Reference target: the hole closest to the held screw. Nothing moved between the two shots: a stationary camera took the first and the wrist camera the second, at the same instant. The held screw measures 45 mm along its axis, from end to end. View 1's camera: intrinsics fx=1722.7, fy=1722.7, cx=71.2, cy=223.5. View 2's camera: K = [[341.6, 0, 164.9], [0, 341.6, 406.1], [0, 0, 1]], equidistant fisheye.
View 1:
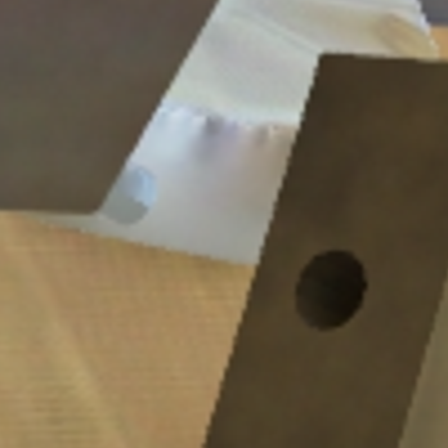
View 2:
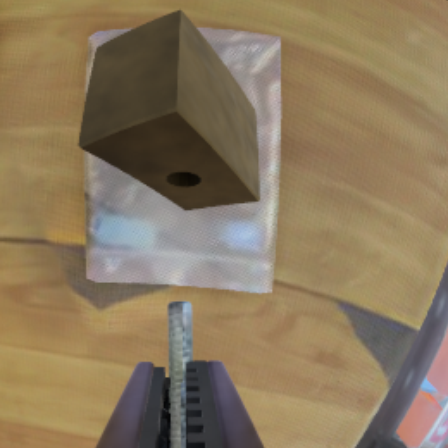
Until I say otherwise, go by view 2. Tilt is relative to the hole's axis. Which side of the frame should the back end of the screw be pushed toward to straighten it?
Left

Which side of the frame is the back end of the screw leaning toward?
Right

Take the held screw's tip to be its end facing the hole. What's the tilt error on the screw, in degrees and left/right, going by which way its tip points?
3° left

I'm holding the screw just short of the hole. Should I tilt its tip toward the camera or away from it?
Toward the camera.

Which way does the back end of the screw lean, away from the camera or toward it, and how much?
Toward the camera, 2 degrees.
